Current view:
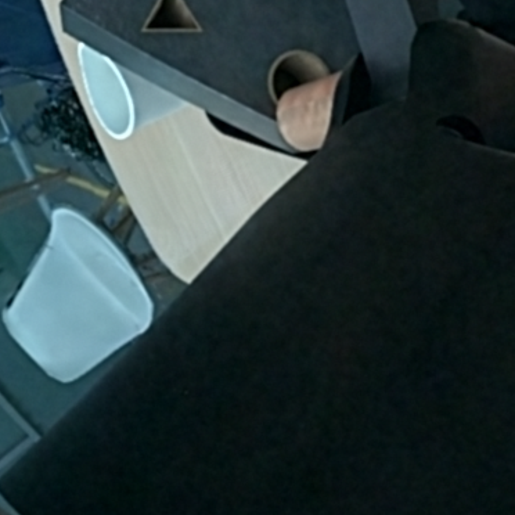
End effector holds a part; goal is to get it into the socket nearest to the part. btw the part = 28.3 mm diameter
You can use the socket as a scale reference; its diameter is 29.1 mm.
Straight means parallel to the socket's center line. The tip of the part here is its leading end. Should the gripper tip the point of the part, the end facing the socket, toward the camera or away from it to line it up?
Away from it

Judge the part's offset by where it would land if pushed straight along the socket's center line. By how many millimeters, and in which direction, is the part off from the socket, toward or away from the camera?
14 mm toward the camera

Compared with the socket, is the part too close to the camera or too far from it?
Too close

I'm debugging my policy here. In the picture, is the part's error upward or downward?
Downward
